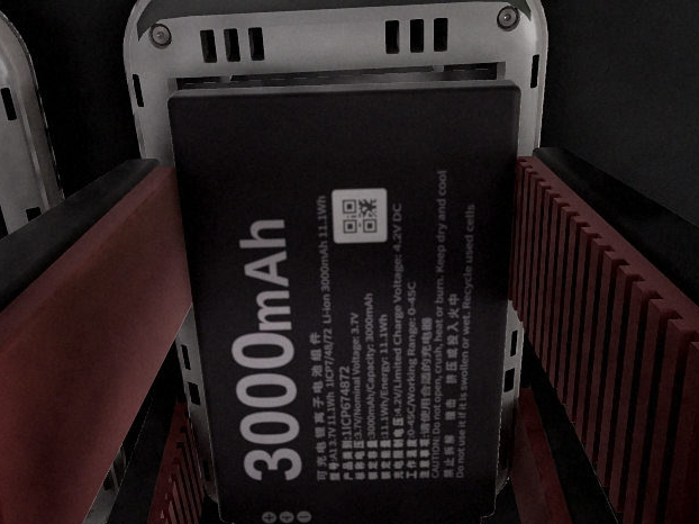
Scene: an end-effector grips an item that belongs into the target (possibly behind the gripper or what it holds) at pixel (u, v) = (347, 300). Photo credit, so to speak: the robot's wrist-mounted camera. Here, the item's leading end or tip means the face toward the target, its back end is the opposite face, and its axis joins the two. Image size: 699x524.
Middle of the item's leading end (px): x=351, y=323
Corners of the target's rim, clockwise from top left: x=164, y=75, x=507, y=58, x=484, y=467, x=229, y=479
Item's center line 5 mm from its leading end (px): x=351, y=337
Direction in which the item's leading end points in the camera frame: [0.00, -0.45, 0.89]
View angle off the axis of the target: 30°
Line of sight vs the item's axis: 27°
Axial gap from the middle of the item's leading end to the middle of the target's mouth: 7.5 mm
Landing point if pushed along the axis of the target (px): x=350, y=300
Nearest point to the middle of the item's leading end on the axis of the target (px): x=348, y=323
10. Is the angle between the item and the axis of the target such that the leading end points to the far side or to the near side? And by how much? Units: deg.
5° to the far side
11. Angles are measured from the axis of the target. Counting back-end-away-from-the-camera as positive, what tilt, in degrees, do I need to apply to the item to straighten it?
5 degrees
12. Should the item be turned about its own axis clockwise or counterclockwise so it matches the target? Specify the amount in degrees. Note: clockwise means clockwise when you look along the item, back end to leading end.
1° counterclockwise
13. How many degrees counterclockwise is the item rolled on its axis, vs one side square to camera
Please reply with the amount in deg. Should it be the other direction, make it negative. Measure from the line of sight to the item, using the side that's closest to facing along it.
+1
